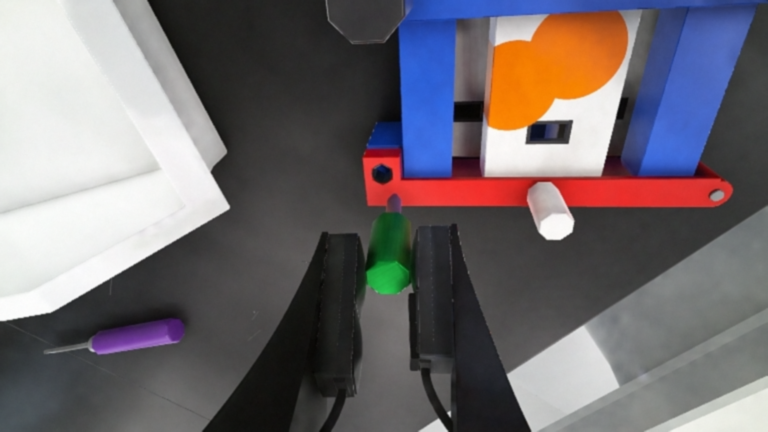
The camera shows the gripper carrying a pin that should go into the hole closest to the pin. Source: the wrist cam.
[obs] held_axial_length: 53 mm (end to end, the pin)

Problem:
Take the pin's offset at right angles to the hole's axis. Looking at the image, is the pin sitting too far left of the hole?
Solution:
No
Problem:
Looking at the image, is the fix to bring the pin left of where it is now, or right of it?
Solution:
The fix is to bring it left.
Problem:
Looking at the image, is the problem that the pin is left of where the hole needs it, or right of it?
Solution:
It's right of it.
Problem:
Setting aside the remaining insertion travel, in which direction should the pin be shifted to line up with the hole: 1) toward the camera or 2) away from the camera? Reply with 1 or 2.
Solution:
1
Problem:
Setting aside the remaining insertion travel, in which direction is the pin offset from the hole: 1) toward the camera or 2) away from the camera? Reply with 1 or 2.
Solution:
2
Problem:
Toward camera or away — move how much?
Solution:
3.7 mm toward the camera.
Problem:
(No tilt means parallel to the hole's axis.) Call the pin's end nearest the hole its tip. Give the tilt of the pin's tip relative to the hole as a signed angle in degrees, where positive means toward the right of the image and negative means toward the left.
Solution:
-3°
